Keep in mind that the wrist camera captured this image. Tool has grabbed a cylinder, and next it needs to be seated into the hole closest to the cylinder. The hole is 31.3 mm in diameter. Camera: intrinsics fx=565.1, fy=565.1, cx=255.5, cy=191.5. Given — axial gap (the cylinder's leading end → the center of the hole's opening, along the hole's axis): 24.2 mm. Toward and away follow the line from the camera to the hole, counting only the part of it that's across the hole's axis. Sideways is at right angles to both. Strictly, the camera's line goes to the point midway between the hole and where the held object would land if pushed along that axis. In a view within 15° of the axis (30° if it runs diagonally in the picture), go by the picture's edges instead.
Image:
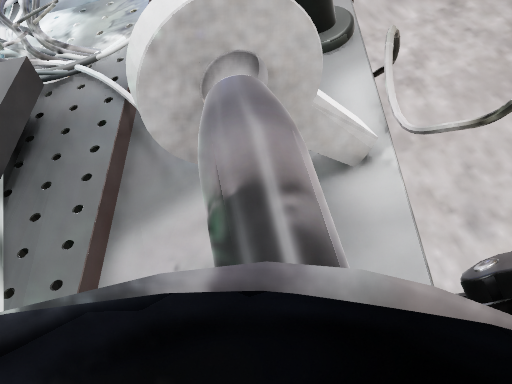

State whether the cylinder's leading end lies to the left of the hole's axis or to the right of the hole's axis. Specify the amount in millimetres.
left, 2.8 mm
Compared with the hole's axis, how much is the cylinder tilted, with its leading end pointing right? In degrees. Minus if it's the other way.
14
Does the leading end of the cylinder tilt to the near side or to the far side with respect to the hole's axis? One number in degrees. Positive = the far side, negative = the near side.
-5
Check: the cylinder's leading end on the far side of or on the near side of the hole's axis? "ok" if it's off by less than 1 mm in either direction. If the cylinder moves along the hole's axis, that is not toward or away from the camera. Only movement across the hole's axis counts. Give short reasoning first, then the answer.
Leading end at (236, 98), hole at (234, 84)
Gap along the axis ≈ 24.2 mm
Pushed straight in, it lands at (217, 72)
Its miss has a component of 19.8 px to the near side
Scale that way ≈ 2.02 px/mm
Offset = 19.8 / 2.02 = 9.8 mm
Answer: near side
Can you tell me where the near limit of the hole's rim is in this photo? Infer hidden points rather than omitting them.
(215, 57)
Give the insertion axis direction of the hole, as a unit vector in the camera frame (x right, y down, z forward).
[-0.36, -0.58, 0.73]
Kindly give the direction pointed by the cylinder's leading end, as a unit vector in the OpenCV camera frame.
[-0.18, -0.75, 0.64]
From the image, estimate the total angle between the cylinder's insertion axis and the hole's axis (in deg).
15°
